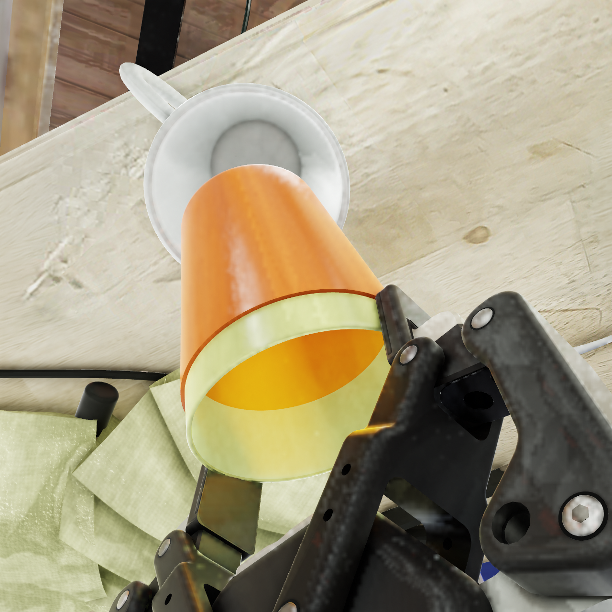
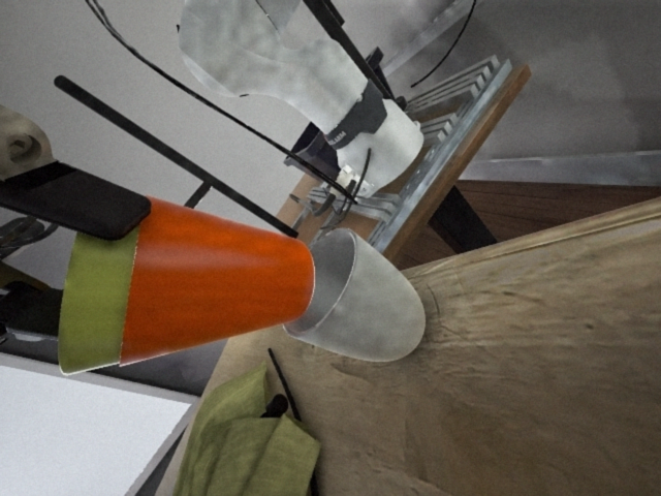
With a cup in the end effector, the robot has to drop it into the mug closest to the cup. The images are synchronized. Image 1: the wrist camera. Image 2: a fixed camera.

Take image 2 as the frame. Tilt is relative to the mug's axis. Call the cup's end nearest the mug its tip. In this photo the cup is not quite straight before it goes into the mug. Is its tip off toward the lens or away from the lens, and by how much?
Away from the lens, 14°
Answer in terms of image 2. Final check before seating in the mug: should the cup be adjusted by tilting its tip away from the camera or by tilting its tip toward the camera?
It should be adjusted by tilting its tip 14° toward the camera.
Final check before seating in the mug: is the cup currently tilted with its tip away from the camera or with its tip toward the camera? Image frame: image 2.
It is tilted with its tip 14° away from the camera.
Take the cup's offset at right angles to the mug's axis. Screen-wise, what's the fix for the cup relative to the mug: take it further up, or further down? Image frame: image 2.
Take it further up on the screen.
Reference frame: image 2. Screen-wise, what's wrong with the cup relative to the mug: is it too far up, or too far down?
It's too far down on the screen.
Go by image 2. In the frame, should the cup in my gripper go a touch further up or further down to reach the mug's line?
up
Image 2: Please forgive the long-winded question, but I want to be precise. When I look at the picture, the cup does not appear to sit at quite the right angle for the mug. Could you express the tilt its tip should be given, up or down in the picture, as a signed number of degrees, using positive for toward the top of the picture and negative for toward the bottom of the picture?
-23°
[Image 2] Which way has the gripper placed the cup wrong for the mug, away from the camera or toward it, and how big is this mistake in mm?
Toward the camera, 2.2 mm.
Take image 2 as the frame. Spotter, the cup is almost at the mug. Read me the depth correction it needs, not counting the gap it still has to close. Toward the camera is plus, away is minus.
-2.2 mm
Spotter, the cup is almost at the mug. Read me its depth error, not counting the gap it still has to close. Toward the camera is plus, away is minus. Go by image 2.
+2.2 mm
